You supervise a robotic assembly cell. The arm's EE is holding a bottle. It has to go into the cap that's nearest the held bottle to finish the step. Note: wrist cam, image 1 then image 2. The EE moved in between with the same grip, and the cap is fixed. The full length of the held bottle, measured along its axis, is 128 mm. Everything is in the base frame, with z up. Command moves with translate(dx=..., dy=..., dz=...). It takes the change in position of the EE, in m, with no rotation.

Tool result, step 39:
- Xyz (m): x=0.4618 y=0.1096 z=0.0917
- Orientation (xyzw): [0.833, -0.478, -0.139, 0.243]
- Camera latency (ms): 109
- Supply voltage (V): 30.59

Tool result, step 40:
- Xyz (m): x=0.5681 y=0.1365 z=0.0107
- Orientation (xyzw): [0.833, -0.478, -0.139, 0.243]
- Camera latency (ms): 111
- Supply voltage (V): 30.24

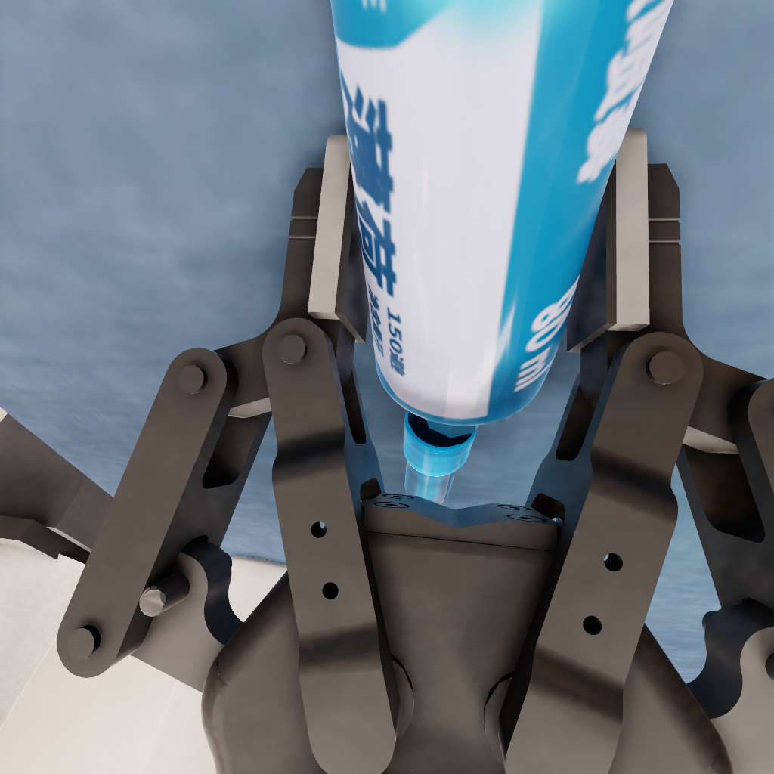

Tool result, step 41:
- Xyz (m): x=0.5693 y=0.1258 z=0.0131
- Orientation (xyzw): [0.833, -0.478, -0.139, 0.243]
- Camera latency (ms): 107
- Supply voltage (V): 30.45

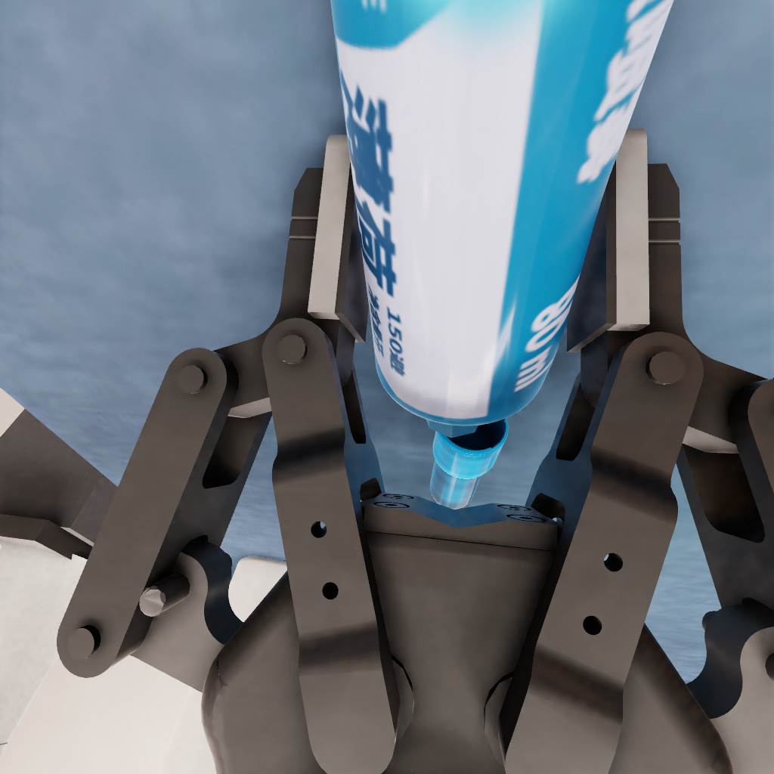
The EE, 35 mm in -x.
translate(dx=-0.0350, dy=0.0000, dz=0.0000)
